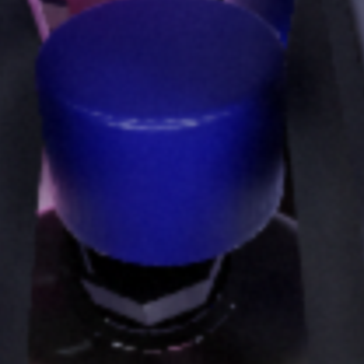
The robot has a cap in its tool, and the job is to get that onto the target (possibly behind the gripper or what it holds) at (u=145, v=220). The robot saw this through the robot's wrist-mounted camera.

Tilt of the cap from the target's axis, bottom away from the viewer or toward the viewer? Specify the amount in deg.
toward, 23°
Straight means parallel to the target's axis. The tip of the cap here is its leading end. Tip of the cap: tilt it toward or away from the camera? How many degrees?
Away, 23°
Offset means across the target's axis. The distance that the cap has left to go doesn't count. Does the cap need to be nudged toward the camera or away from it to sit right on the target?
Toward it
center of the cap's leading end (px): (166,177)
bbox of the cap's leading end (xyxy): [51, 109, 282, 266]
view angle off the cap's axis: 47°
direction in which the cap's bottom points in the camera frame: [0.04, 0.87, 0.49]
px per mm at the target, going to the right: 7.5
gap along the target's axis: 8.9 mm
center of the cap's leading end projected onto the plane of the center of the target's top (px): (168,204)
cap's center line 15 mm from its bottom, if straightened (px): (163,117)
